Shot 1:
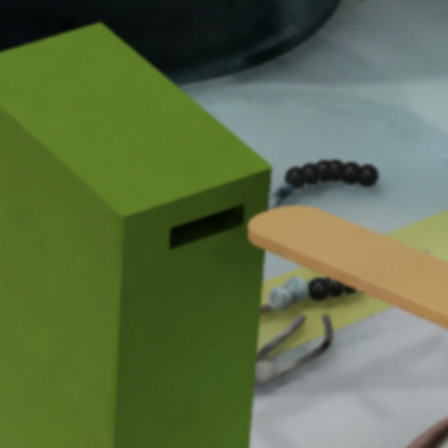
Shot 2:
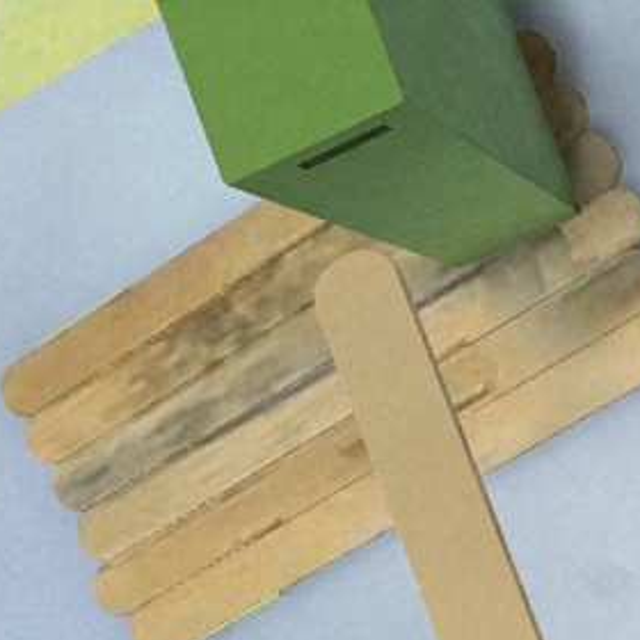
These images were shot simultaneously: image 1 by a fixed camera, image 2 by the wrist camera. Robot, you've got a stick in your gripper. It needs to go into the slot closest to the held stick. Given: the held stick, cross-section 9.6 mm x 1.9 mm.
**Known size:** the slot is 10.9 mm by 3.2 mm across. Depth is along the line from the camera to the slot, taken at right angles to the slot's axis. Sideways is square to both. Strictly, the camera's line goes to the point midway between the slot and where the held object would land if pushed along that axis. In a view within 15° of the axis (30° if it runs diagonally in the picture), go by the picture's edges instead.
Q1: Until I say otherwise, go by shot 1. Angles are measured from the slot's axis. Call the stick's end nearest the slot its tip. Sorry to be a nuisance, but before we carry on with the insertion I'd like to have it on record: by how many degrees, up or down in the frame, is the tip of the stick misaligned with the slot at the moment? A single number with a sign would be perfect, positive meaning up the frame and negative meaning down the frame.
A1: -12°
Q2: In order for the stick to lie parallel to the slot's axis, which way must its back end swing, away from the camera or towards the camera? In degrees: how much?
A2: 7° away
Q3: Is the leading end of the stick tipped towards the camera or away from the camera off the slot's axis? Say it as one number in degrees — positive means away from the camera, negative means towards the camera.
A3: +7
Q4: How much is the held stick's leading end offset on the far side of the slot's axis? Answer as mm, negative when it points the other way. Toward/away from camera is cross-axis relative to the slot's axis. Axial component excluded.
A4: -8.1
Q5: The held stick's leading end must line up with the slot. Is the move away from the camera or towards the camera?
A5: away
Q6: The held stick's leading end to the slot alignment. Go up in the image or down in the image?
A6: down
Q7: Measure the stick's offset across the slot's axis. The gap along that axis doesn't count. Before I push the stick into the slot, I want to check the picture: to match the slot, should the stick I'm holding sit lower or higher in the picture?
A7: lower
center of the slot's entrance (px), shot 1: (207, 226)
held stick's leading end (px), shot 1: (265, 218)
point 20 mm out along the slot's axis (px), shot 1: (300, 309)
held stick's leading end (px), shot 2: (346, 257)
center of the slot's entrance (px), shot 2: (344, 147)
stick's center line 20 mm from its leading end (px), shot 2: (410, 427)
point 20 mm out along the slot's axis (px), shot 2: (408, 317)
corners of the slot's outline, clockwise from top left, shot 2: (296, 165), (384, 123), (393, 129), (307, 170)
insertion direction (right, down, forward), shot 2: [-0.35, -0.94, 0.04]
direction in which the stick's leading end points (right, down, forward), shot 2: [-0.34, -0.90, 0.28]
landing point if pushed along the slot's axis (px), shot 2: (301, 136)
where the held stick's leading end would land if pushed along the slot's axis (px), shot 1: (202, 163)
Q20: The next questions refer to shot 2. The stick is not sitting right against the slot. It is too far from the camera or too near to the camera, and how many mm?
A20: Too near to the camera, by 8.9 mm.
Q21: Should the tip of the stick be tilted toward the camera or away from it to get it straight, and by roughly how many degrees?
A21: Toward the camera, 14°
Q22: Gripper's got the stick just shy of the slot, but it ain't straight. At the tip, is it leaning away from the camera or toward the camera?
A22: Away
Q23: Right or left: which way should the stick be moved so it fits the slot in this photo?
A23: right
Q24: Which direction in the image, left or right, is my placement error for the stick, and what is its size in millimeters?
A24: Left, 3.9 mm
